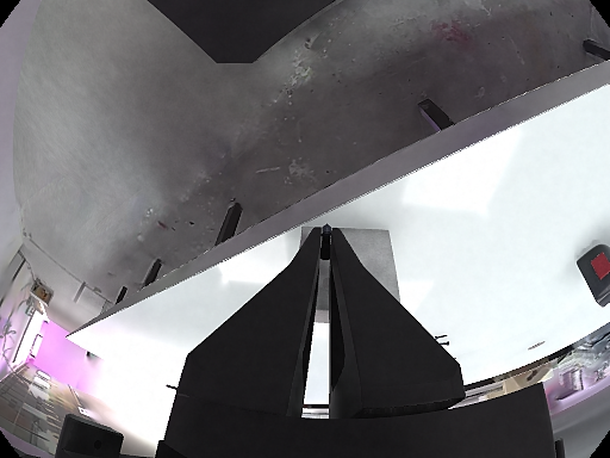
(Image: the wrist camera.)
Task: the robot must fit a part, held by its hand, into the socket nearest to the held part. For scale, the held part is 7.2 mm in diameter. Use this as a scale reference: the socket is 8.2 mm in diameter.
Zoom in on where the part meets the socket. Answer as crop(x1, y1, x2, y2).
crop(250, 200, 370, 320)
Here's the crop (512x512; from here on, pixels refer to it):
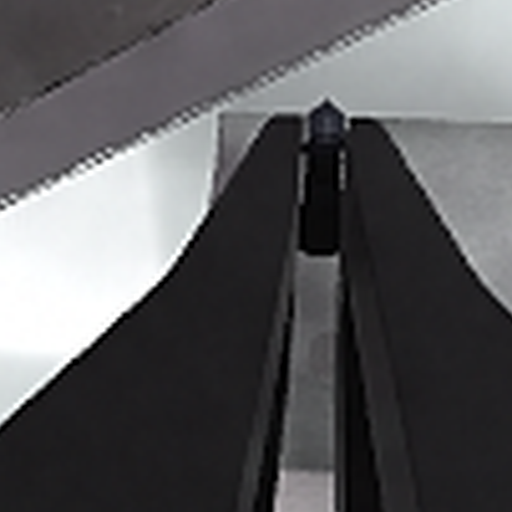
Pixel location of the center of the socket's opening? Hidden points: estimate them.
(338, 357)
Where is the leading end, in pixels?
(318, 228)
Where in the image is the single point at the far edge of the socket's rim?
(340, 329)
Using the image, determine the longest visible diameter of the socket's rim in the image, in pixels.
65 px
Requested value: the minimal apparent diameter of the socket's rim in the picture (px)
55 px
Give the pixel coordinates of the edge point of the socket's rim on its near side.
(336, 385)
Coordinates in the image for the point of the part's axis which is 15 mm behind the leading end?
(325, 128)
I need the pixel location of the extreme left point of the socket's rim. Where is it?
(305, 354)
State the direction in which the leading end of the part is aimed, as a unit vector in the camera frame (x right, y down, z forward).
[0.02, 0.68, 0.74]
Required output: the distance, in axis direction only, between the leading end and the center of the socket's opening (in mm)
29.1 mm
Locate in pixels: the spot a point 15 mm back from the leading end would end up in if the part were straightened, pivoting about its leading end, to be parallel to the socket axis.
(324, 126)
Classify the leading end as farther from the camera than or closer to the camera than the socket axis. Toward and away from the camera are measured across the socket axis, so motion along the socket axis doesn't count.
Closer
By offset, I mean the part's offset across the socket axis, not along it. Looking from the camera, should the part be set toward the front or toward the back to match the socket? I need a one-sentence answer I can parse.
It should be set toward the back.
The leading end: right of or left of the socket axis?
Left
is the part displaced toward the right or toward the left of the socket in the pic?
toward the left
